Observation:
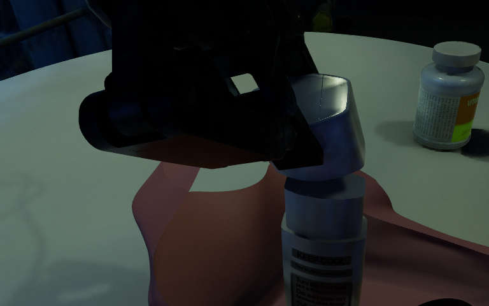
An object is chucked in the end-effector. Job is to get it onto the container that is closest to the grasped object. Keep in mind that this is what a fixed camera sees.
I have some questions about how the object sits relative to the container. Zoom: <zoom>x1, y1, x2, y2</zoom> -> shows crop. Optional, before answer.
<zoom>230, 80, 390, 240</zoom>
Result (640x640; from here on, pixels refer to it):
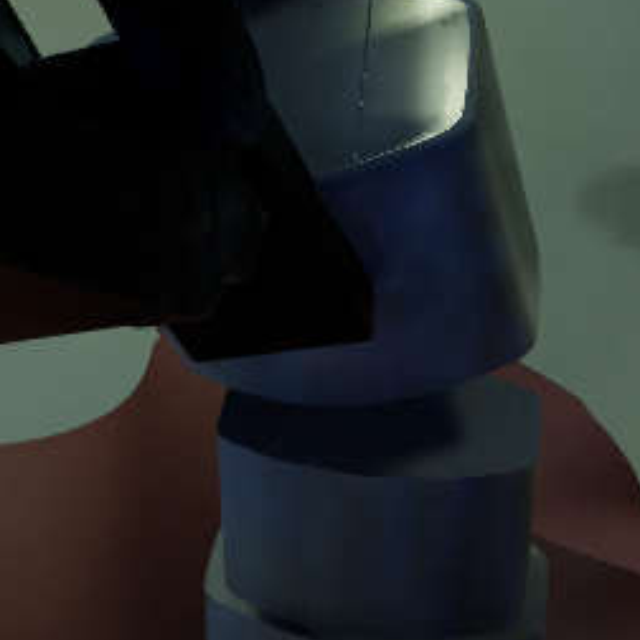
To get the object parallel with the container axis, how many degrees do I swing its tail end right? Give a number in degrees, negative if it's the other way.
13
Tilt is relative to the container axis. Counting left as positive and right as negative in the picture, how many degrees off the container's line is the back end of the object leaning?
13°
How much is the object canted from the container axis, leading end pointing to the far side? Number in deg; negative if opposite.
24
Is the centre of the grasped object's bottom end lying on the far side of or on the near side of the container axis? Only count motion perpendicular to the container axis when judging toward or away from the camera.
Far side
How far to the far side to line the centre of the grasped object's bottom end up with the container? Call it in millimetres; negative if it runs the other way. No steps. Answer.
-5.3
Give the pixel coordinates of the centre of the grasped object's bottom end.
(355, 303)
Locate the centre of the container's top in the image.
(378, 413)
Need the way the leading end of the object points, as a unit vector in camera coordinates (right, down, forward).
[0.37, 0.53, 0.76]
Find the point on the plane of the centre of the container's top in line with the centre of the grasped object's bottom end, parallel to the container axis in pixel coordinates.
(354, 387)
